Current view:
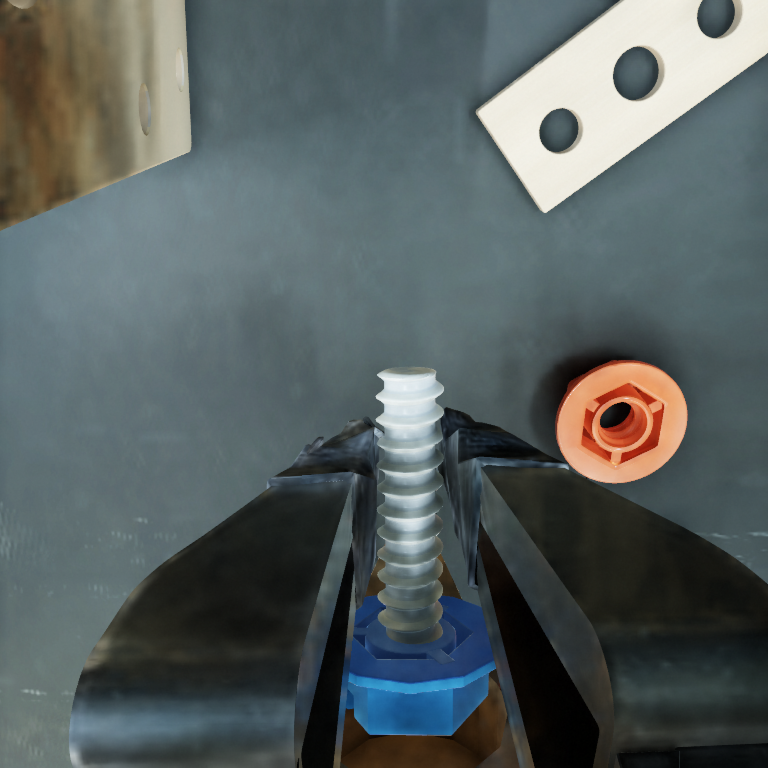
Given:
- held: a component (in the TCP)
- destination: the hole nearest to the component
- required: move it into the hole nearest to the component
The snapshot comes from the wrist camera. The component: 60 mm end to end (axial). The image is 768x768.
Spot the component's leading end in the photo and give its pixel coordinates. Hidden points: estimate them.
(410,697)
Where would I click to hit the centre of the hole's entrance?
(411,708)
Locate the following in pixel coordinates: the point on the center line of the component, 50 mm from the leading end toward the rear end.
(409,429)
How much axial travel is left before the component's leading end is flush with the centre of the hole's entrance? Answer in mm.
3.9 mm
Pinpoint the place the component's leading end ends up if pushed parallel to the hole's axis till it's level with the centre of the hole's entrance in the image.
(410,715)
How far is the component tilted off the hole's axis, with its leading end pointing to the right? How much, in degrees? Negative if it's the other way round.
0
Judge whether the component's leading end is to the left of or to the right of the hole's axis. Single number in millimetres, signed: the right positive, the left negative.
-0.2
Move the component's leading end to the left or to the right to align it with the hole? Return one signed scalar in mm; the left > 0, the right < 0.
-0.2
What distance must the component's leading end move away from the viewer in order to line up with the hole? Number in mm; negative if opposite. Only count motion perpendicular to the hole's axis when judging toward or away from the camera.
1.6
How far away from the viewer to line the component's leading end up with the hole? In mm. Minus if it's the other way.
1.6
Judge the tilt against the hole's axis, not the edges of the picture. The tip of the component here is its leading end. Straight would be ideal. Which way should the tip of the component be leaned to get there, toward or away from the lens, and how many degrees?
Away from the lens, 10°
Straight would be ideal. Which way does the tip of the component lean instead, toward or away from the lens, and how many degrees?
Toward the lens, 10°
